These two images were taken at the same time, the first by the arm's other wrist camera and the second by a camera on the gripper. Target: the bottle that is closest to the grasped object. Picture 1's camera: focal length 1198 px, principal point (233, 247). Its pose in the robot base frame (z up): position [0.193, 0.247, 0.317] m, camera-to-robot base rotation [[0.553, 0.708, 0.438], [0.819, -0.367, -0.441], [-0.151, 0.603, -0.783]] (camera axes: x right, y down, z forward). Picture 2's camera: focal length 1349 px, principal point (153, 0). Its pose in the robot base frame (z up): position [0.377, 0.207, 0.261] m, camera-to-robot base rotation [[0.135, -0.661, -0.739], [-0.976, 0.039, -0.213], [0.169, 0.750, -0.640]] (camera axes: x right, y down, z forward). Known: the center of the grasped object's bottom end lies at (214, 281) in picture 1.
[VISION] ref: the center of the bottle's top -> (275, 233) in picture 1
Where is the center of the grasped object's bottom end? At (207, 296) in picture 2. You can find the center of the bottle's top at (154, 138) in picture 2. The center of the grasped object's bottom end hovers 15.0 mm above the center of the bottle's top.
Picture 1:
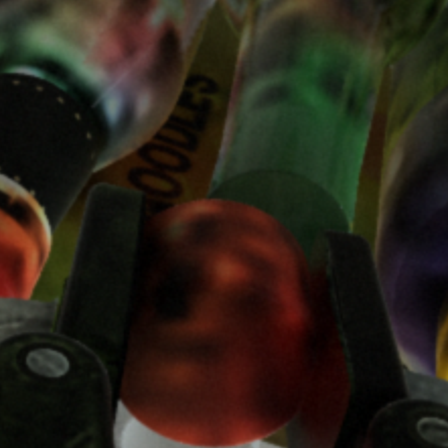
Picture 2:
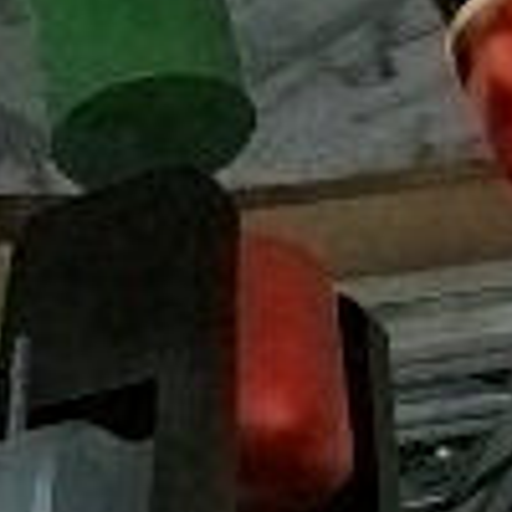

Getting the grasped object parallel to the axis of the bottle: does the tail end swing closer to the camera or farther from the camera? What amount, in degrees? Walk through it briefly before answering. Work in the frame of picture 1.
If it were straight, the grasped object would be seen about 40° from end-on
It's seen about 34° from end-on
Its tail end leans 40 - 34 = 6° closer to the camera, so its leading end points farther from the camera
=> farther, 6°
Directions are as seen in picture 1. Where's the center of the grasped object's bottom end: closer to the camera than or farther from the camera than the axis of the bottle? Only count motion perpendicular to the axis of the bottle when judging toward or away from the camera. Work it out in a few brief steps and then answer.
Picture 1: leading end at (214, 281), bottle at (275, 233)
Picture 2: leading end at (207, 296), bottle at (154, 138)
Let g be the gap along the axis, d the offset away from picture 1's camera, and s the offset to the right in picture 1
s ≈ -6.5 mm
In picture 1 it looks 7.6 mm out along the axis: 0.61 g + 0.79 d + 0.03 s = 7.6
In picture 2 it looks 16.0 mm out along the axis: 0.83 g - 0.29 d - 0.48 s = 16.0
Solving: g = 14.9 mm, d = -1.7 mm
=> closer
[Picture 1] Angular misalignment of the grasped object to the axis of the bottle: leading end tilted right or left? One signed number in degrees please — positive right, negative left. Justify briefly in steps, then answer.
Leading end at (214, 281)
10 mm back along its center line: (213, 328)
If it were straight, that would be at (200, 333)
The difference has a component of 11.0 px right
At about 8.21 px/mm, that's 11.0 / 8.21 = 1.3 mm
Its tail end leans asin(1.3 / 10) = 7° that way, so its leading end points left
=> -7
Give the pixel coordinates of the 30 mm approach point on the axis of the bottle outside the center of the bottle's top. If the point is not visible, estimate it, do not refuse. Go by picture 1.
(243, 382)
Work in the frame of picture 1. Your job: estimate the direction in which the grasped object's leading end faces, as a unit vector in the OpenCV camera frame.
[0.00, -0.54, 0.84]
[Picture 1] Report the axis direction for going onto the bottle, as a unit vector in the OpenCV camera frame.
[0.15, -0.60, 0.78]
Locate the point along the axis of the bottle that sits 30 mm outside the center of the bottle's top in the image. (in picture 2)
(213, 420)
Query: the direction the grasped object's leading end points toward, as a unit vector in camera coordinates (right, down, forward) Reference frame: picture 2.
[0.00, -0.74, 0.68]
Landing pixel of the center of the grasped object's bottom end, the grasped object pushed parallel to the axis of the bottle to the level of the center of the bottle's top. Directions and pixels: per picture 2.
(179, 168)
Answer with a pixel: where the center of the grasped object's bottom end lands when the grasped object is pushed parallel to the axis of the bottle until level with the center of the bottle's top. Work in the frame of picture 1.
(231, 213)
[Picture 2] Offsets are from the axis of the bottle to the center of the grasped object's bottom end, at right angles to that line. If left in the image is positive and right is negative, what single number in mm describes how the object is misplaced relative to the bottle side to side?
-1.9 mm
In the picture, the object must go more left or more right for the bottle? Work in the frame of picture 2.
More left
